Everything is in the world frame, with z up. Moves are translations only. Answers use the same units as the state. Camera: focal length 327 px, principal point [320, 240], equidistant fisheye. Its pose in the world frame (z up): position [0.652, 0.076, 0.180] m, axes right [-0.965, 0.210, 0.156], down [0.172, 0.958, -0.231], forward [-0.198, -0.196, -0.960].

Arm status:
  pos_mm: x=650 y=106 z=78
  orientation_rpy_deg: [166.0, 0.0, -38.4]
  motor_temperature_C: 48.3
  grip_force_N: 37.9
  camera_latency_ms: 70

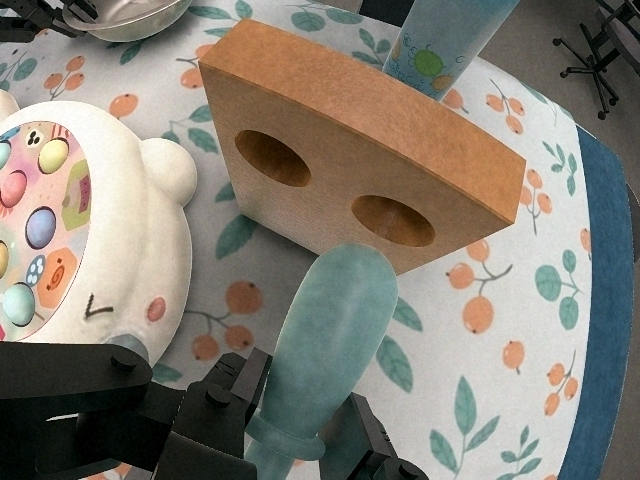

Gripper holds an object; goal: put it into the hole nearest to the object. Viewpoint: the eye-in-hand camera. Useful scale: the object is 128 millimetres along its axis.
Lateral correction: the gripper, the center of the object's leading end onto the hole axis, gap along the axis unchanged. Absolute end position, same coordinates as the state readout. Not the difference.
x=647 y=108 z=78
